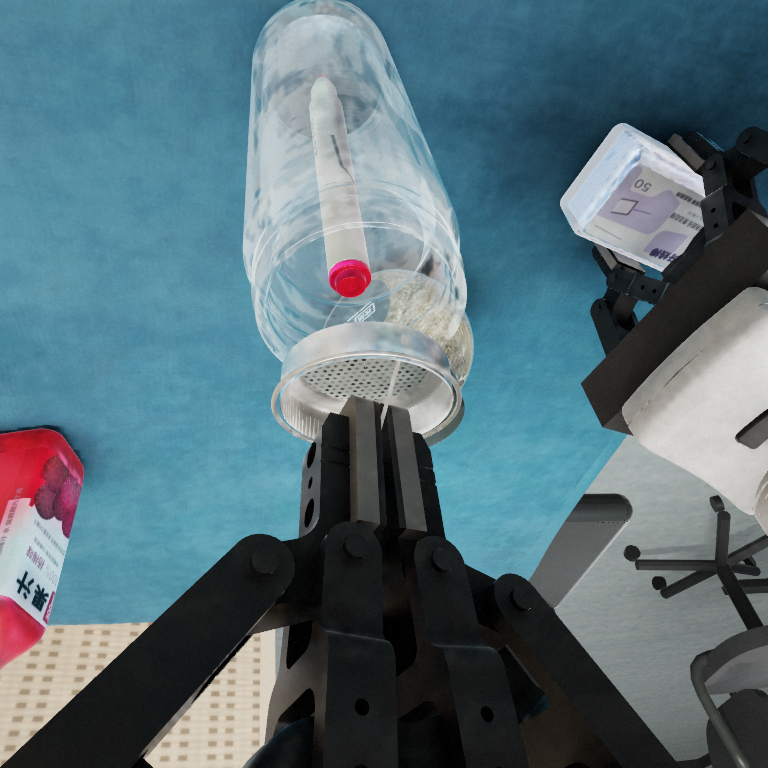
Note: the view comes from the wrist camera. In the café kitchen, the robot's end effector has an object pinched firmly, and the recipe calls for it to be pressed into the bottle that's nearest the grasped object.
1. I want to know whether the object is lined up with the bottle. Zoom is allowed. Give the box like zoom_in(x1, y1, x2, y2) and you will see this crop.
zoom_in(180, 70, 580, 470)
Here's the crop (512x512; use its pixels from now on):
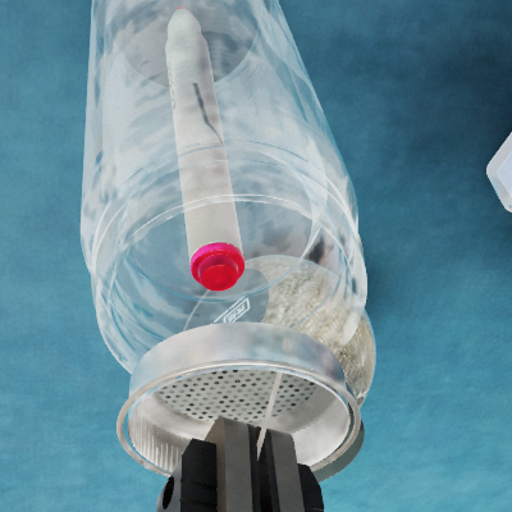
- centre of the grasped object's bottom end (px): (237, 379)
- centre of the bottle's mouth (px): (234, 310)
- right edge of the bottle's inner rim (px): (355, 290)
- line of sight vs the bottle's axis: 39°
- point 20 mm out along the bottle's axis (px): (245, 373)
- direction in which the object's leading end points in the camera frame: [-0.05, -0.84, 0.54]
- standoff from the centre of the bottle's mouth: 0.010 m
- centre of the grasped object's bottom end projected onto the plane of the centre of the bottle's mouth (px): (232, 349)
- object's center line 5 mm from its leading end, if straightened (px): (240, 395)

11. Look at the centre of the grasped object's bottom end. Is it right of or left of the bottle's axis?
left

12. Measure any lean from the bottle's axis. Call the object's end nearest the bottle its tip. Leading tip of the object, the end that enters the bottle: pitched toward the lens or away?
Toward the lens

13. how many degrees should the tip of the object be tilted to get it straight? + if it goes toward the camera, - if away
-11°

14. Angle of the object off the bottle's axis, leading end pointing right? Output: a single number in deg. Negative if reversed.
6

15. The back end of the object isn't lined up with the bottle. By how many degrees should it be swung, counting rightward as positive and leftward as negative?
+6°

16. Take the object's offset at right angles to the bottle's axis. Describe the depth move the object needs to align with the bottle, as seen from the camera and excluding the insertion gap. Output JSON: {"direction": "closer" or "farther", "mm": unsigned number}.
{"direction": "closer", "mm": 11}

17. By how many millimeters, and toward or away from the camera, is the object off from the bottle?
11 mm away from the camera.
